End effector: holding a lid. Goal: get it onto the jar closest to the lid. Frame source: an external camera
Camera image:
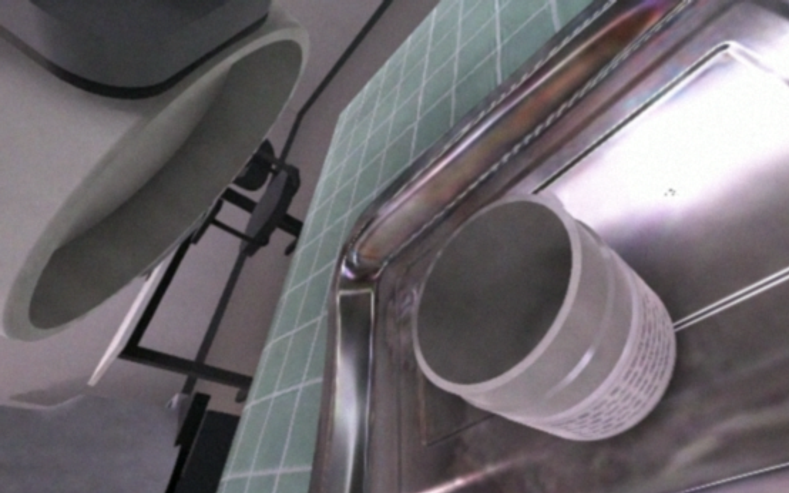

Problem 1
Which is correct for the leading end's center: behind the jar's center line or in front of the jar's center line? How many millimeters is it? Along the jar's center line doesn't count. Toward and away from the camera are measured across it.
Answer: behind, 5 mm
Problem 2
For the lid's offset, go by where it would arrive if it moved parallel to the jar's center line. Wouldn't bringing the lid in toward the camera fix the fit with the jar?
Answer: Yes
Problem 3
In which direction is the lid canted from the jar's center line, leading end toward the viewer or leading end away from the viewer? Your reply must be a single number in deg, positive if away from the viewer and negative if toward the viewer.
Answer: -12
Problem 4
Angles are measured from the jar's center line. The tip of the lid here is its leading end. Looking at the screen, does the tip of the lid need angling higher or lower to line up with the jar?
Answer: Higher
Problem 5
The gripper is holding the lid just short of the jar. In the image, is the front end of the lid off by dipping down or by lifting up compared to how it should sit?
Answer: down
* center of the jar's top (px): (482, 286)
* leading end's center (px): (192, 183)
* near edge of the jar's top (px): (563, 325)
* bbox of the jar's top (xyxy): [411, 193, 580, 393]
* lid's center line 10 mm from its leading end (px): (118, 131)
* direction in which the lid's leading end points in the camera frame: [0.70, 0.59, 0.40]
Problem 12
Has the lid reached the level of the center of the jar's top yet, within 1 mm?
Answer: no
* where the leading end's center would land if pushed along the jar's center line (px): (449, 317)
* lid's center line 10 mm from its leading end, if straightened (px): (106, 138)
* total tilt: 15°
